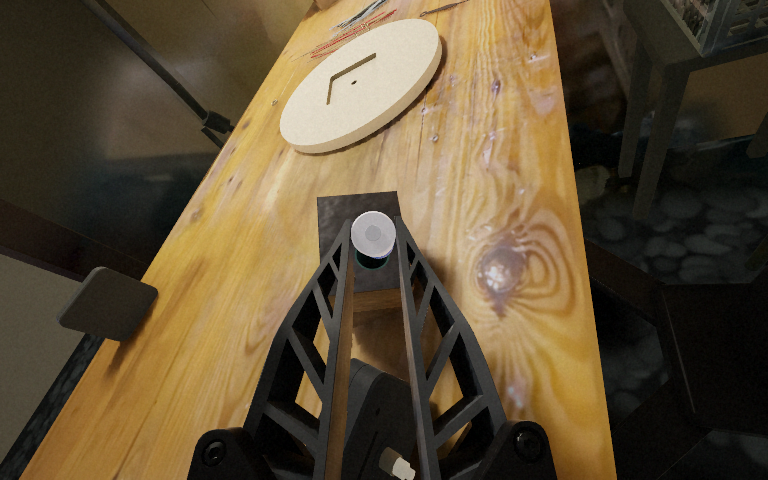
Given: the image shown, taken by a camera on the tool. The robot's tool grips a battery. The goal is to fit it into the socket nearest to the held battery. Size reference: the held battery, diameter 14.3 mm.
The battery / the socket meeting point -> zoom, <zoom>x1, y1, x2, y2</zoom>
<zoom>310, 130, 490, 310</zoom>
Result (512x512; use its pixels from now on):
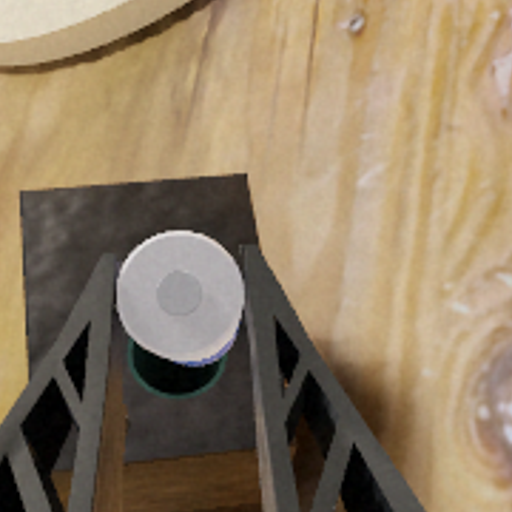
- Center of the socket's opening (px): [177, 352]
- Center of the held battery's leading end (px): [195, 322]
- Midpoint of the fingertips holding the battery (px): [186, 277]
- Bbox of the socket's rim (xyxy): [132, 312, 221, 394]
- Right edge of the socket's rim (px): [222, 355]
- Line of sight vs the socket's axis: 25 degrees
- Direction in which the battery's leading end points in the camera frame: [0.02, 0.08, 1.00]
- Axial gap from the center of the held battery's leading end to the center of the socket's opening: 12 mm
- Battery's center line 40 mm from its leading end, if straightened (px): [206, 180]
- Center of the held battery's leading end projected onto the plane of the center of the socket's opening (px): [192, 353]
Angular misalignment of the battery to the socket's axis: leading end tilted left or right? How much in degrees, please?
Right, 3 degrees
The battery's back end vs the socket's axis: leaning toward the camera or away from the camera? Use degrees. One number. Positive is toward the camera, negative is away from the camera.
23
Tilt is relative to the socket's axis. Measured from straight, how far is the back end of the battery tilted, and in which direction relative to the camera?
23°, toward the camera
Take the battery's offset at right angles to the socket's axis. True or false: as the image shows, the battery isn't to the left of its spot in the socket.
True
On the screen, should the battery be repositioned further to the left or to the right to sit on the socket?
It should be repositioned further to the left.
